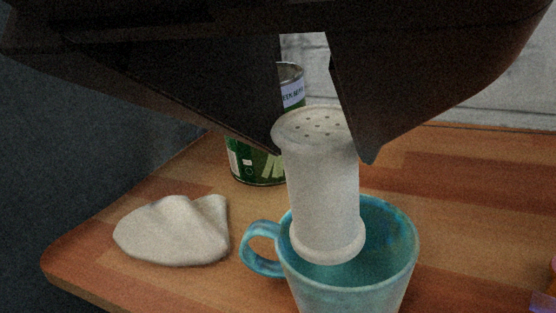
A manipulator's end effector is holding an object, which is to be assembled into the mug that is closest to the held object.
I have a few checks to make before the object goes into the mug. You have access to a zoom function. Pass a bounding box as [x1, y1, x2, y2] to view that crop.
[190, 43, 460, 313]
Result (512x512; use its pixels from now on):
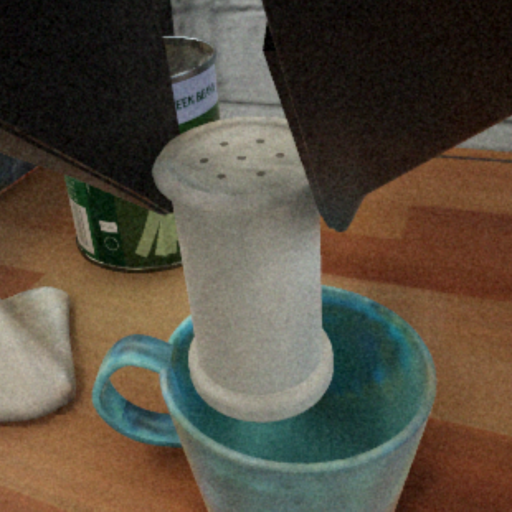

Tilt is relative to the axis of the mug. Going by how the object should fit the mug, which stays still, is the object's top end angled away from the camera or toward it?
The top end is angled 5.3 degrees toward the camera.

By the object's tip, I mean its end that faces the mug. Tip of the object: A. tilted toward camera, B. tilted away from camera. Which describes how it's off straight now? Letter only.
B

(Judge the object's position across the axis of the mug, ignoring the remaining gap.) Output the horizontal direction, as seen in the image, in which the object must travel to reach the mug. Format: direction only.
right

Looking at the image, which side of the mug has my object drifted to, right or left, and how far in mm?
Left, 7 mm

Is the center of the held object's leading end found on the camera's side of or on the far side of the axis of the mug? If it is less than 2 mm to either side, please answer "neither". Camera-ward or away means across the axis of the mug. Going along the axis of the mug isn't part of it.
camera's side

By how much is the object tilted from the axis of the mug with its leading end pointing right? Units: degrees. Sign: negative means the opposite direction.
0.9

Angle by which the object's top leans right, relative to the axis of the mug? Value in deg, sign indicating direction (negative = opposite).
-0.9
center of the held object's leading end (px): (260, 366)
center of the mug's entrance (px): (292, 358)
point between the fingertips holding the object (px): (247, 188)
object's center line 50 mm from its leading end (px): (241, 159)
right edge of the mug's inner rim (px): (424, 357)
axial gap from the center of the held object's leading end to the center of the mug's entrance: 4 mm
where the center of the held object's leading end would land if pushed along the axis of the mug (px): (261, 379)
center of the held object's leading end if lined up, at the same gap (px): (291, 345)
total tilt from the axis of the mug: 5.4°
